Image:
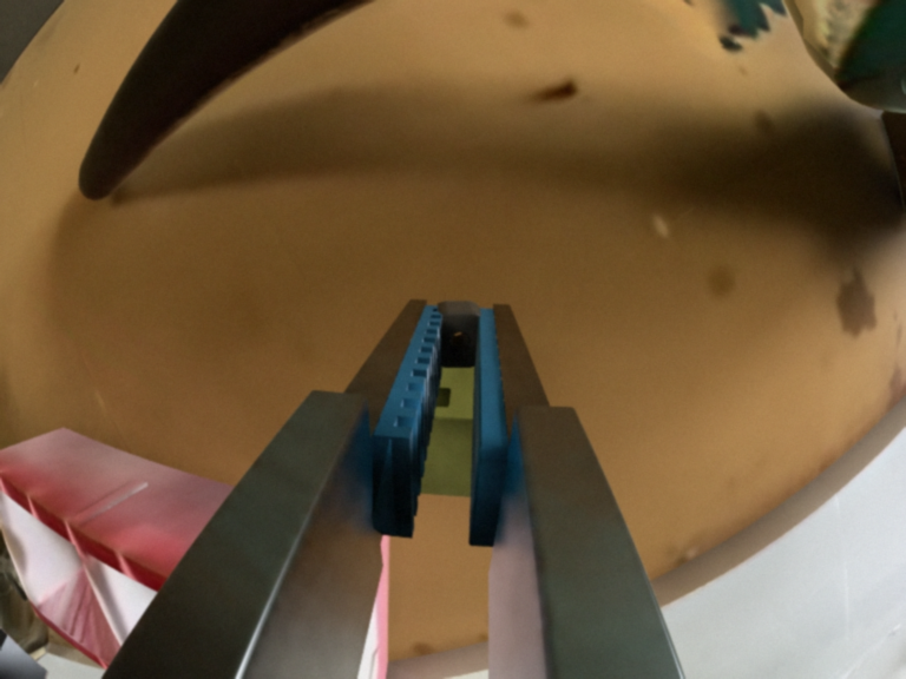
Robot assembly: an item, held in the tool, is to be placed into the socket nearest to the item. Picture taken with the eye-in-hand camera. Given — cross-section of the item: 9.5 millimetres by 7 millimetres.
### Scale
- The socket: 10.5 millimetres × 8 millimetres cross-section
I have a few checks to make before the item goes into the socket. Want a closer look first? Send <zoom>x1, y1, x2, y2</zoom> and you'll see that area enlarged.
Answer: <zoom>320, 260, 570, 510</zoom>
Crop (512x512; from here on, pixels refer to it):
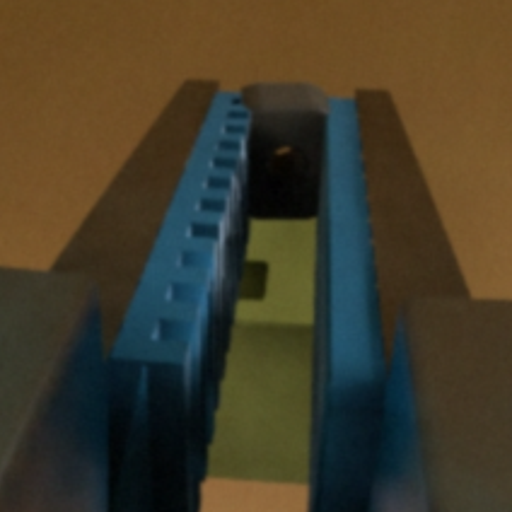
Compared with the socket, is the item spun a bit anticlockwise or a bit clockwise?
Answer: anticlockwise
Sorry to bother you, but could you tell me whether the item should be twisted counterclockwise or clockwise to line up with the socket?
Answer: Clockwise
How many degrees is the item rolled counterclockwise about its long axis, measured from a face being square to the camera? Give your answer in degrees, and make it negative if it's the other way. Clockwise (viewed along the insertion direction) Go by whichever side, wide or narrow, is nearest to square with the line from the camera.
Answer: +6
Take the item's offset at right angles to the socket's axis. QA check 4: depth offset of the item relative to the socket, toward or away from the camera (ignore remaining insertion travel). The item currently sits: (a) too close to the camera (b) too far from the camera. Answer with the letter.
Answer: a
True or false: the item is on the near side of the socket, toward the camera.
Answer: True
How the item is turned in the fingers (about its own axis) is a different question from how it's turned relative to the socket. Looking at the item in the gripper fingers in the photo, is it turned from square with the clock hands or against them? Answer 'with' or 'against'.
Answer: against
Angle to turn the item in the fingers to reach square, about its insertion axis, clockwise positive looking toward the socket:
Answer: +8°
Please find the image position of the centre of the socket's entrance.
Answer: (223, 277)
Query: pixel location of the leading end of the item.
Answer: (280, 205)
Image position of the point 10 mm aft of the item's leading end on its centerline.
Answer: (284, 116)
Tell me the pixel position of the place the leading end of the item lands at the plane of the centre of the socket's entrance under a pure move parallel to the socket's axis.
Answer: (276, 310)
